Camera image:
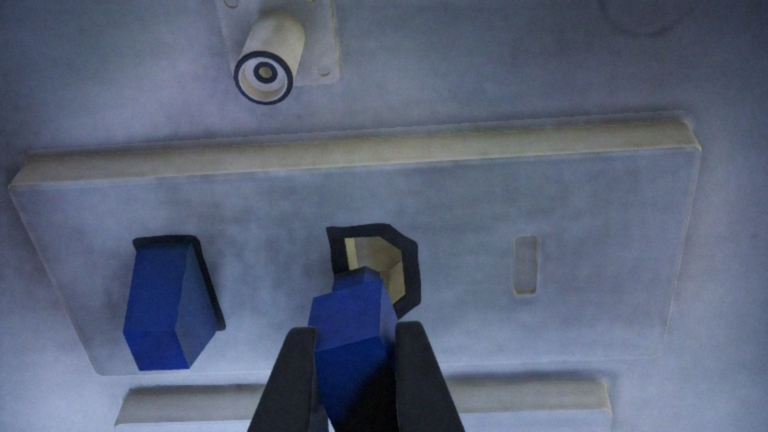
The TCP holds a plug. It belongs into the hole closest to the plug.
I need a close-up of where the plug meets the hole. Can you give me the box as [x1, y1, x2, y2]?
[260, 130, 540, 410]
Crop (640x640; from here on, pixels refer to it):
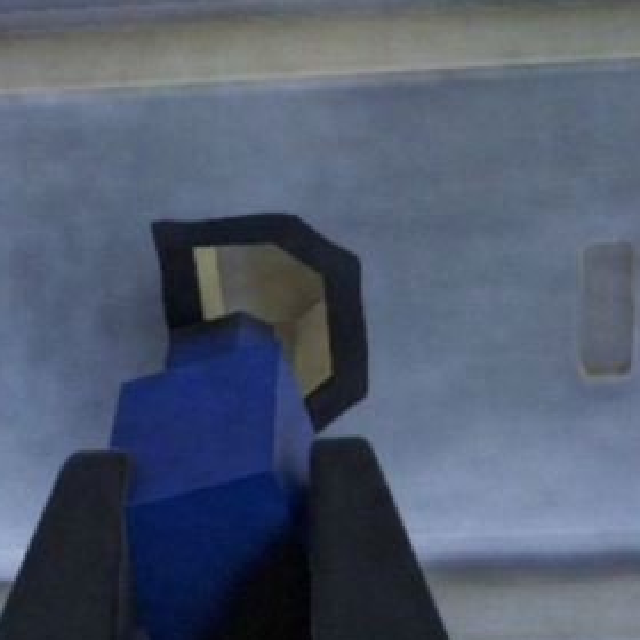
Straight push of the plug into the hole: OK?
No. Swing the plug's tail end 12.6 deg farther from the camera, pivoting on its leading end. Move the plug 2.9 mm closer to the camera. Then slide it straight in.
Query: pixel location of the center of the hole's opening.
[263, 335]
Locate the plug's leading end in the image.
[252, 405]
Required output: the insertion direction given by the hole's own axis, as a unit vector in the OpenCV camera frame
[0.03, -0.60, 0.80]
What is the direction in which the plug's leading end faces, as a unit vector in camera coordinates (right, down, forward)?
[0.02, -0.42, 0.91]
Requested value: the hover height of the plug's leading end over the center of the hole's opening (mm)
5.2 mm
